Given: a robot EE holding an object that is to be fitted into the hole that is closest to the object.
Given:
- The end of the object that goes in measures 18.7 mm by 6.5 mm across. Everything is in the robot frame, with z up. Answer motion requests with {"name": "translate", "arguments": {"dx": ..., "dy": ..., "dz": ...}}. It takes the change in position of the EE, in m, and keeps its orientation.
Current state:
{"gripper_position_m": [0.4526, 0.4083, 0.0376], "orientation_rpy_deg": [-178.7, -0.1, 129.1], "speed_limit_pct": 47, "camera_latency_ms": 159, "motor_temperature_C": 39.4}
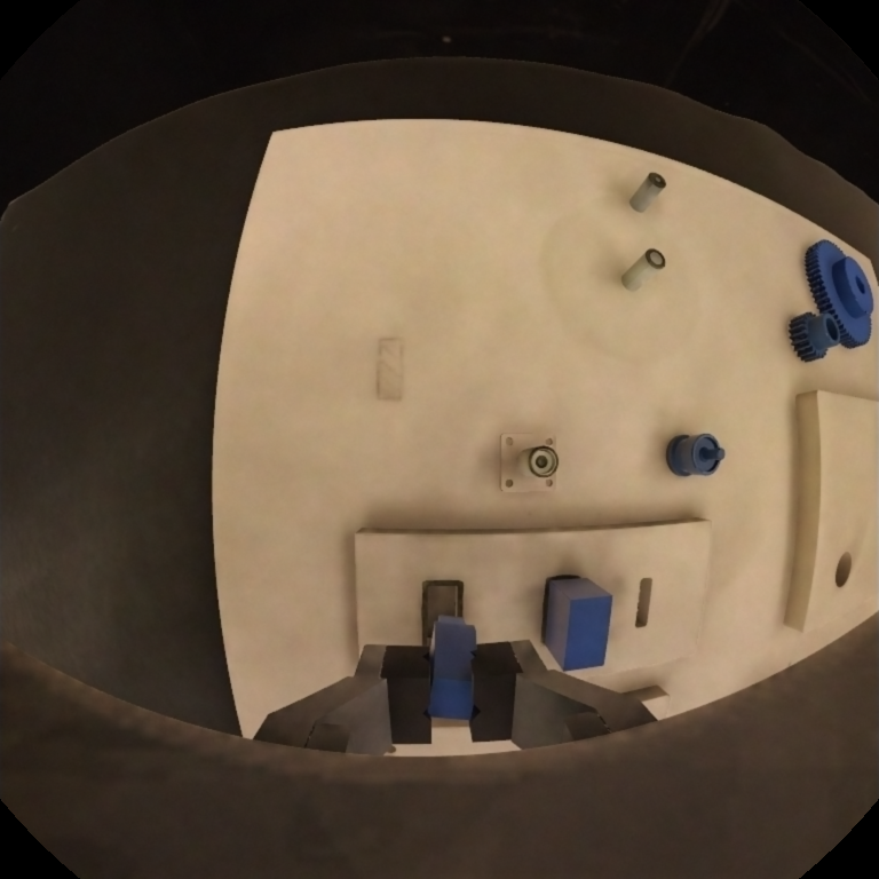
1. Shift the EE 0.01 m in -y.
{"name": "translate", "arguments": {"dx": 0.0000, "dy": -0.0100, "dz": 0.0000}}
